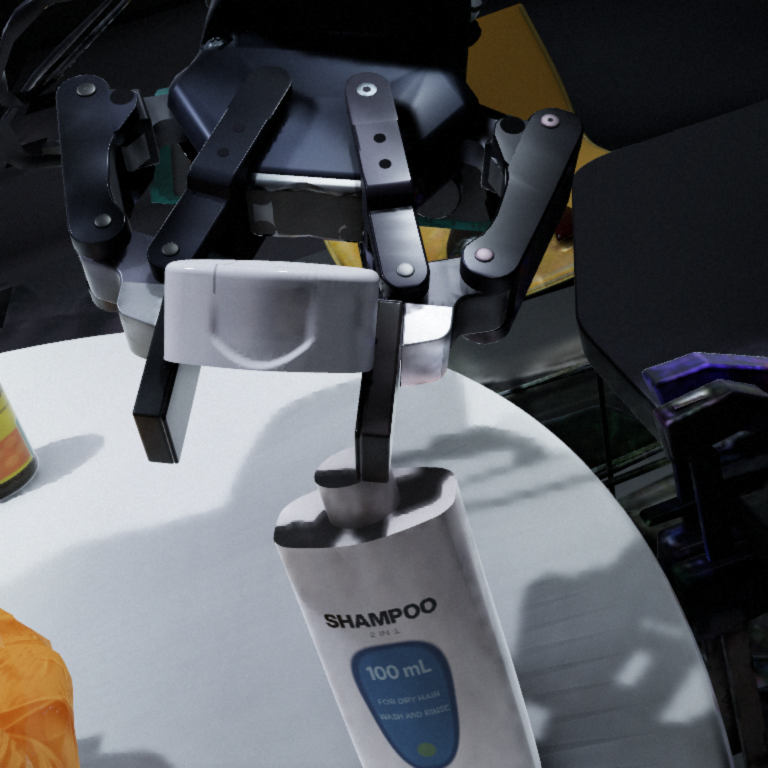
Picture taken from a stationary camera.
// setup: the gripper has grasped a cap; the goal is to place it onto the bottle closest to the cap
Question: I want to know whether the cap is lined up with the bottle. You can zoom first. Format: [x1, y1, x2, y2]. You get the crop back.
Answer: [60, 310, 480, 730]
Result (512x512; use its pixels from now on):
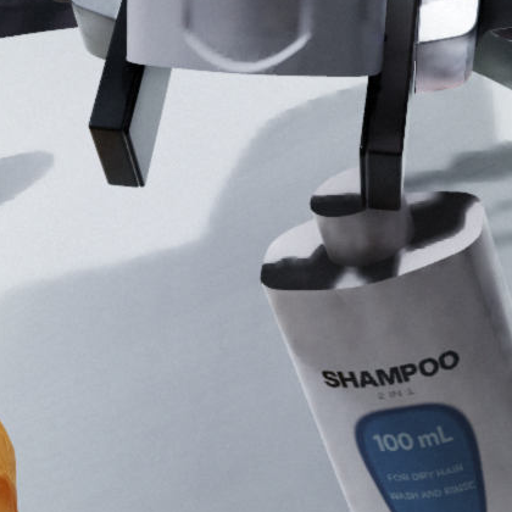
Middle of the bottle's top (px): [353, 190]
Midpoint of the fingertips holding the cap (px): [245, 180]
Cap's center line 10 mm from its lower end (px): [258, 8]
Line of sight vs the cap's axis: 82°
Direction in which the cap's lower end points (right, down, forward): [-0.05, 0.99, 0.16]
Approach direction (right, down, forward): [0.28, 0.86, 0.42]
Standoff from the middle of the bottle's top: 33 mm
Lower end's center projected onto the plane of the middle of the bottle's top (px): [311, 212]
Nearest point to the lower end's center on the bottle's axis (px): [302, 41]
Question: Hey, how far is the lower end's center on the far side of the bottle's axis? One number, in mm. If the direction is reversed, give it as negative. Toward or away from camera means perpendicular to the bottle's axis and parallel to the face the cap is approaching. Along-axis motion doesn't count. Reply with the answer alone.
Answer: -2
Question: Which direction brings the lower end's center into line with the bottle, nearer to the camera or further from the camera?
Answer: Further
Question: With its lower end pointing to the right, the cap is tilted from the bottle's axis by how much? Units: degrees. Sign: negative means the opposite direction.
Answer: -22
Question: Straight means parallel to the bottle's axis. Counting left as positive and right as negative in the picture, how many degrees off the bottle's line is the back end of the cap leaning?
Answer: -22°
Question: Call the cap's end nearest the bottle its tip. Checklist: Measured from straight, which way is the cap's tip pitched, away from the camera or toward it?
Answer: The tip is pitched 13° toward the camera.
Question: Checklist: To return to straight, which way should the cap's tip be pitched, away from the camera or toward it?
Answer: The tip should be pitched 13° away from the camera.
